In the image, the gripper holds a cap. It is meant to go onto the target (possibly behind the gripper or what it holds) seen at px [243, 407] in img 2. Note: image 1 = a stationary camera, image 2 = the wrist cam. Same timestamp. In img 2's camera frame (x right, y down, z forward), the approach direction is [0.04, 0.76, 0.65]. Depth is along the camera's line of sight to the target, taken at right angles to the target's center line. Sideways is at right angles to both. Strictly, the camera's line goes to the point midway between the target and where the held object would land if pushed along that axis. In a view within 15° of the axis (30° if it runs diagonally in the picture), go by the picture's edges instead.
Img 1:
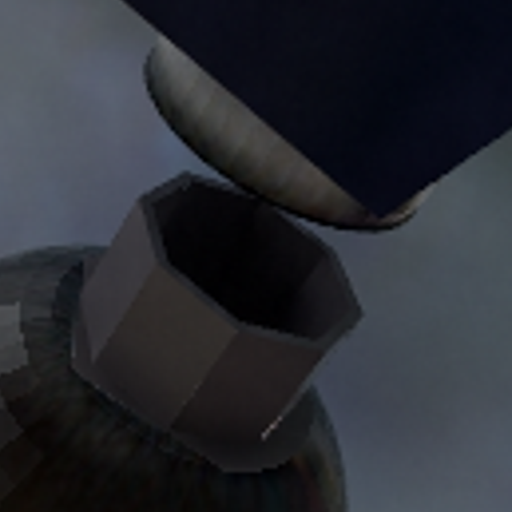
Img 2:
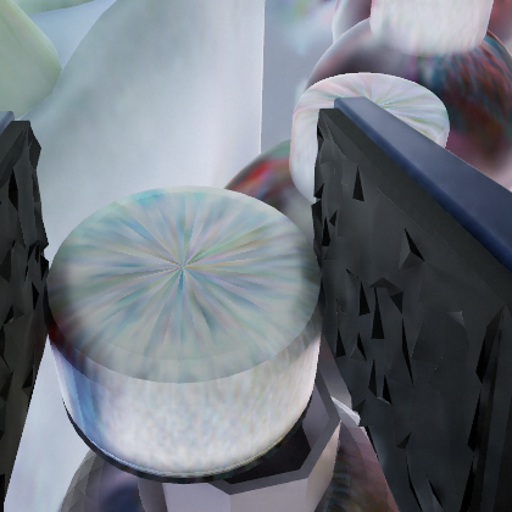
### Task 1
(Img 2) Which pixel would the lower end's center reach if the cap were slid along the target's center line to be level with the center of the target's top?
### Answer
(190, 422)
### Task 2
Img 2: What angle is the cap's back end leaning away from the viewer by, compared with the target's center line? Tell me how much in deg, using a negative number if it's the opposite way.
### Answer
-1.3
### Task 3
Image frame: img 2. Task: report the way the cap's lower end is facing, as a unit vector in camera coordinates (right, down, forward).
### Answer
[0.03, 0.75, 0.67]
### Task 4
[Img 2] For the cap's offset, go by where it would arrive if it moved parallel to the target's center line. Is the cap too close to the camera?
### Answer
Yes.
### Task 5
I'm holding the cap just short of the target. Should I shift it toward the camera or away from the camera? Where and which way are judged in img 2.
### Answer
I should shift it away from the camera.
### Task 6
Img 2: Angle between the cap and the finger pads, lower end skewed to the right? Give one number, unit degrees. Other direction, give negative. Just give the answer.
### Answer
1.2
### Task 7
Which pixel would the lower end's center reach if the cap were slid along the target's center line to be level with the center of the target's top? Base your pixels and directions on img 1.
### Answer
(230, 208)
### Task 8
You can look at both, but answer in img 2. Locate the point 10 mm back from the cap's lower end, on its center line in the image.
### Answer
(184, 316)
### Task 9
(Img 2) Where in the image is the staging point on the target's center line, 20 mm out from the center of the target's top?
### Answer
(244, 308)
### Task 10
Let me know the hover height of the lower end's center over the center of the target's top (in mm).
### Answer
11.6
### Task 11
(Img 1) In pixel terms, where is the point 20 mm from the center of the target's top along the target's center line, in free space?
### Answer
(352, 109)
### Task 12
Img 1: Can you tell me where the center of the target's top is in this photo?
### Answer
(251, 256)
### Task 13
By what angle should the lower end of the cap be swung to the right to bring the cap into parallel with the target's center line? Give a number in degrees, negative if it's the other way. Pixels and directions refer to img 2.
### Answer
0.2
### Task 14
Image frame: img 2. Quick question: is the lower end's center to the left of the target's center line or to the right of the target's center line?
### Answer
left
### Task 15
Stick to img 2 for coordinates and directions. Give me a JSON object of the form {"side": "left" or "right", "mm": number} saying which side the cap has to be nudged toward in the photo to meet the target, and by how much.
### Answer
{"side": "right", "mm": 7.3}
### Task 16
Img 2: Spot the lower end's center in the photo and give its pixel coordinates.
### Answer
(187, 368)
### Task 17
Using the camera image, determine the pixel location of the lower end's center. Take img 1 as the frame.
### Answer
(283, 127)
